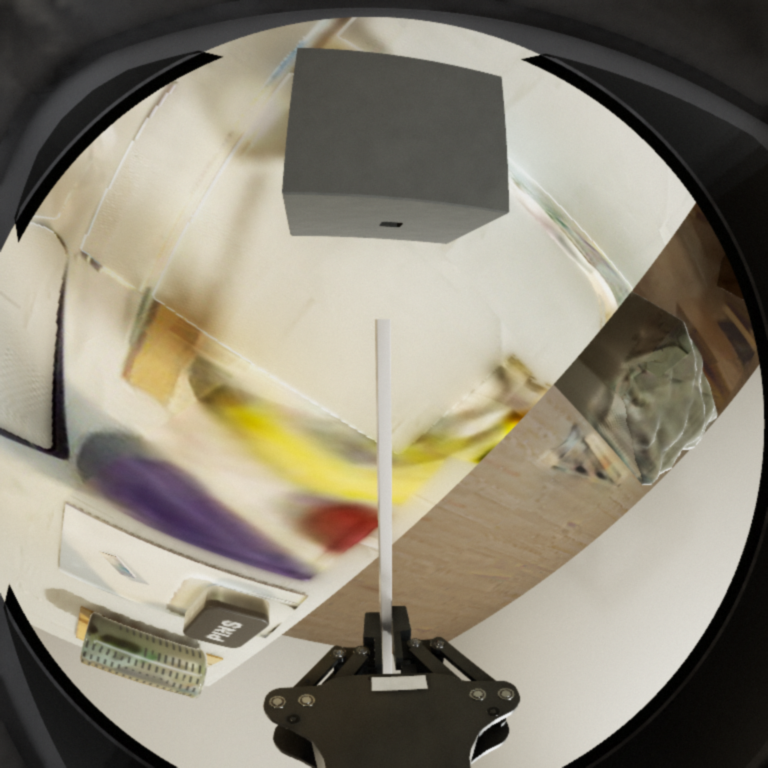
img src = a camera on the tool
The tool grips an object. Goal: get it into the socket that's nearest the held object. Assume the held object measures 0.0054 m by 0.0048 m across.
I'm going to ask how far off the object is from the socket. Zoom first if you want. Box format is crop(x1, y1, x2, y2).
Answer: crop(220, 190, 480, 450)
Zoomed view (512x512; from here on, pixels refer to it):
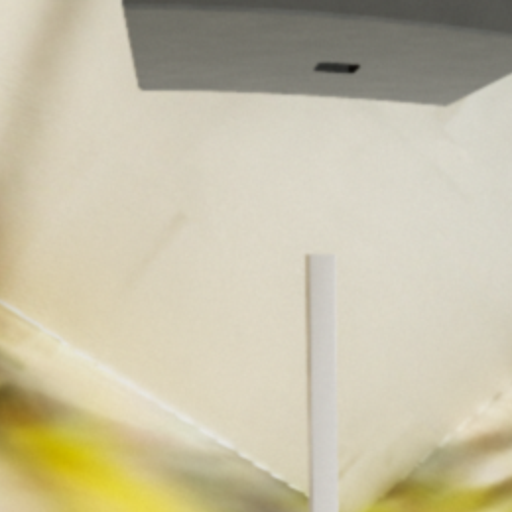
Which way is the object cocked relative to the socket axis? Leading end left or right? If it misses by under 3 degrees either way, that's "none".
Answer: none
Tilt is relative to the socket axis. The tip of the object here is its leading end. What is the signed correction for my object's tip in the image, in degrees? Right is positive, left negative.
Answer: 2.0°
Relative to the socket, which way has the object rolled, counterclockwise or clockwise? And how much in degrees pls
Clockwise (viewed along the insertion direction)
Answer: Unclear from this view: probably between 25.0 degrees clockwise and 7.0 degrees counterclockwise. I'd look again from closer, or from another side.
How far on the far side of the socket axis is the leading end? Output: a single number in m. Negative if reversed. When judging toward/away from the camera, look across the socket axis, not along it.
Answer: 0.0073
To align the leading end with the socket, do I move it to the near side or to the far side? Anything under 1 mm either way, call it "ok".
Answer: near side
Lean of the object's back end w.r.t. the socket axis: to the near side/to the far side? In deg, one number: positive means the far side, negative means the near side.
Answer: 0.3
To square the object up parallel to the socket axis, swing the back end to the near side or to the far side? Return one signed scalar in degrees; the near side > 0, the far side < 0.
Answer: 0.3
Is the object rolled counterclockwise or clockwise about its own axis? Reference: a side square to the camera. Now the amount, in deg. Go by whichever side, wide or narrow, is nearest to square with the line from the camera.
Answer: Hard to tell from this view: somewhere between 29.0 degrees clockwise and 3.0 degrees counterclockwise. I'd look again from closer, or from another side.
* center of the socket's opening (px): [336, 68]
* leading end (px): [320, 254]
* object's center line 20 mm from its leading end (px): [321, 359]
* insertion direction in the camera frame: [0.02, -0.99, -0.15]
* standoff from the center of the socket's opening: 0.0343 m
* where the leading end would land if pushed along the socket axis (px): [324, 76]
